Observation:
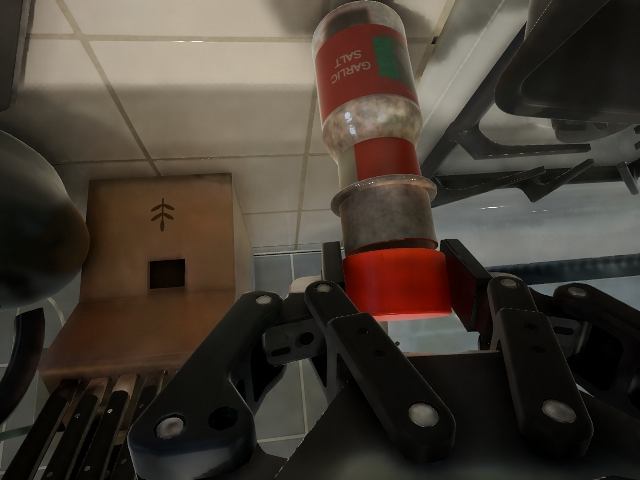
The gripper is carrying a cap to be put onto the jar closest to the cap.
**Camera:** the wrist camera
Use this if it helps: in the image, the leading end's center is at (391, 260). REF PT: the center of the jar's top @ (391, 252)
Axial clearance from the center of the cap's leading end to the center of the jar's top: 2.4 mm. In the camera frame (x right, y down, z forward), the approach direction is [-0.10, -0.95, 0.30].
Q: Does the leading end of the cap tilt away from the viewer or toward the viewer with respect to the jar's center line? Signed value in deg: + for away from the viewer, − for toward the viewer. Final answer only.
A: -2
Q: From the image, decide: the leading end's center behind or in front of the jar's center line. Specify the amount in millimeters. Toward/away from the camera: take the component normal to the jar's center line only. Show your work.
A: Leading end at (391, 260), jar at (391, 252)
Gap along the axis ≈ 2.4 mm
Pushed straight on, it lands at (390, 254)
Its miss has a component of 1.4 px away from the viewer
Scale that way ≈ 0.61 px/mm
Offset = 1.4 / 0.61 = 2.3 mm
So: behind, 2.3 mm
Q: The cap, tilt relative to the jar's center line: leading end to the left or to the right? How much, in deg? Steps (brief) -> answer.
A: Leading end at (391, 260)
20 mm back along its center line: (395, 309)
If it were straight, that would be at (398, 308)
The difference has a component of 3.3 px to the left
At about 2.55 px/mm, that's 3.3 / 2.55 = 1.3 mm
Its rear end leans asin(1.3 / 20) = 4° that way, so its leading end points to the right
So: right, 4 deg
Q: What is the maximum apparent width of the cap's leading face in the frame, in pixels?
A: 106 px
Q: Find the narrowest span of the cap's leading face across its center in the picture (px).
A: 21 px
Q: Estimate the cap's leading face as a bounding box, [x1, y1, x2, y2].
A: [339, 247, 444, 269]
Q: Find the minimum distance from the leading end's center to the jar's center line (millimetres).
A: 2.3 mm
